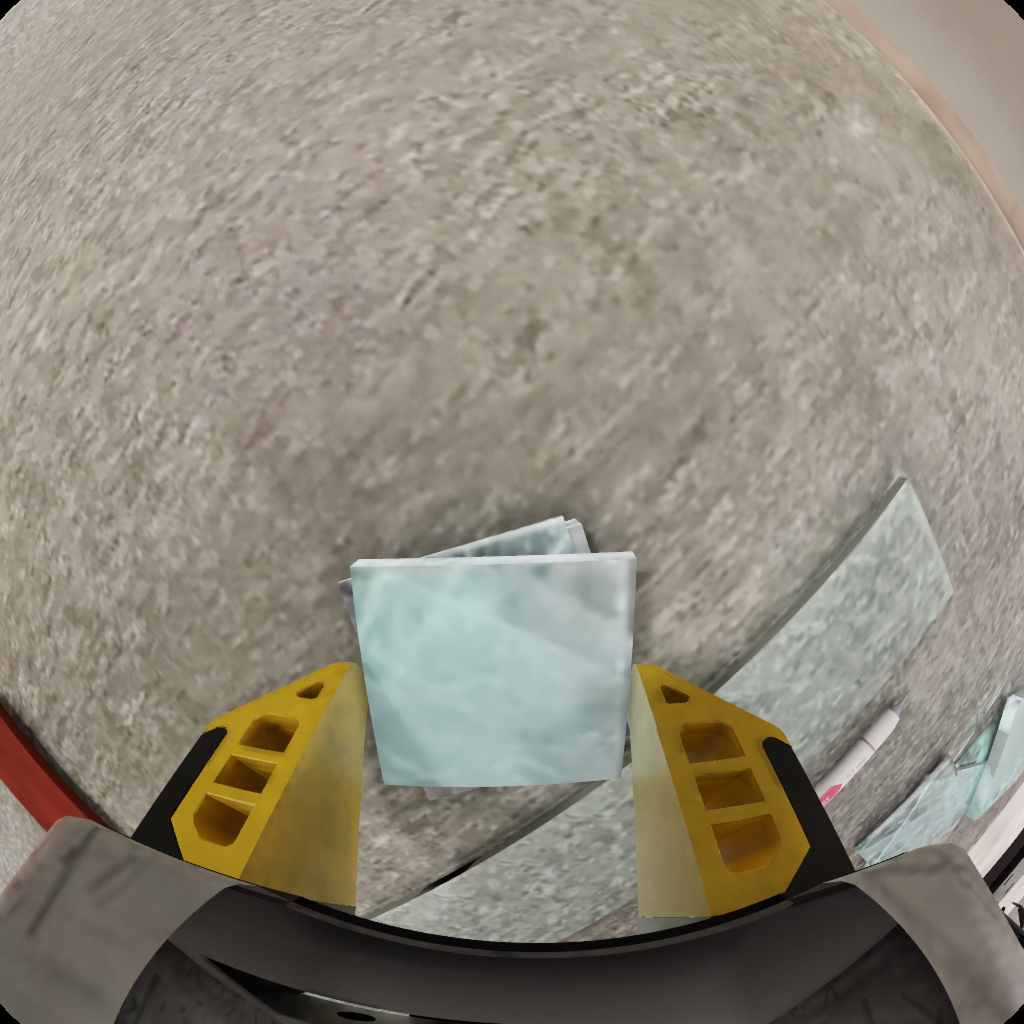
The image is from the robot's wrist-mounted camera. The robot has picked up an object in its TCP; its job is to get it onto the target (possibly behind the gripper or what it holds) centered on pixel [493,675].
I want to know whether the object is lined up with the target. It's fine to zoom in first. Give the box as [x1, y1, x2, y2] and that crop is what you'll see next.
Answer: [270, 400, 790, 920]
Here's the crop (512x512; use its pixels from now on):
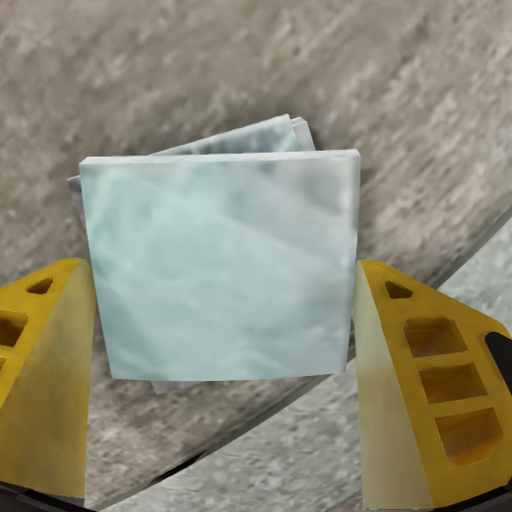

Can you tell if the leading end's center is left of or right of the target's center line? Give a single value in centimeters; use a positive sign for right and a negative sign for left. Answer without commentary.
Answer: 0.05

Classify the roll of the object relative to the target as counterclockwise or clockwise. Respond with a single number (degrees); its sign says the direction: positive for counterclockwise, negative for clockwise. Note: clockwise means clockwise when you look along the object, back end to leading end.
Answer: -14.8

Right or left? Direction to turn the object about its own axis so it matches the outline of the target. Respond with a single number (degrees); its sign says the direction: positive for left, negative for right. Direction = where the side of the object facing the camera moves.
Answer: 14.8

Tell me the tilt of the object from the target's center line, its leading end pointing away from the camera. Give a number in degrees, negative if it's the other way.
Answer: -5.5

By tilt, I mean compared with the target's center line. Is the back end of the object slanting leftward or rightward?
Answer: It slants leftward.

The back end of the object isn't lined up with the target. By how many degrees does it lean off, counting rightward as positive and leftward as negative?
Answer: -6.3°

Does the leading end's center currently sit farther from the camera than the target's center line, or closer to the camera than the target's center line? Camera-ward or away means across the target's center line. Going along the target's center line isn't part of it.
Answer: closer

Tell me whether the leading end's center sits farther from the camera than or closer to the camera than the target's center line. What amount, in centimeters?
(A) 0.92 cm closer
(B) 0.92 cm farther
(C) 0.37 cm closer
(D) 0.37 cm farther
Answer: C

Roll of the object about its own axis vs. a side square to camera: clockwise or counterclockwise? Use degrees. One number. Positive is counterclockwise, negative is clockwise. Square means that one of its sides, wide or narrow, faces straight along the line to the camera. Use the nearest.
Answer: 10.7

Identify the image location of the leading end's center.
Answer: x=222, y=276

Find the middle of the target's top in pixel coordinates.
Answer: x=219, y=271

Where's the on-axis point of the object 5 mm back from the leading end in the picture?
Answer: x=220, y=287

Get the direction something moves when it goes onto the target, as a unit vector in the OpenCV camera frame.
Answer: [-0.05, -0.10, 0.99]

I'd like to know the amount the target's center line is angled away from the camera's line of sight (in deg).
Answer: 24.7°

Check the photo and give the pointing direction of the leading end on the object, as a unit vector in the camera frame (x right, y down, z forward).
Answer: [0.05, -0.20, 0.98]

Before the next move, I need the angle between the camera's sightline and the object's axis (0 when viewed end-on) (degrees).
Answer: 31.5°

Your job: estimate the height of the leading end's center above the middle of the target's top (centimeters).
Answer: 1.17 cm

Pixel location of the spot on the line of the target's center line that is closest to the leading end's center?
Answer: x=220, y=289

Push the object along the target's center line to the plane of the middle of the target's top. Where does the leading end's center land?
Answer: x=221, y=259
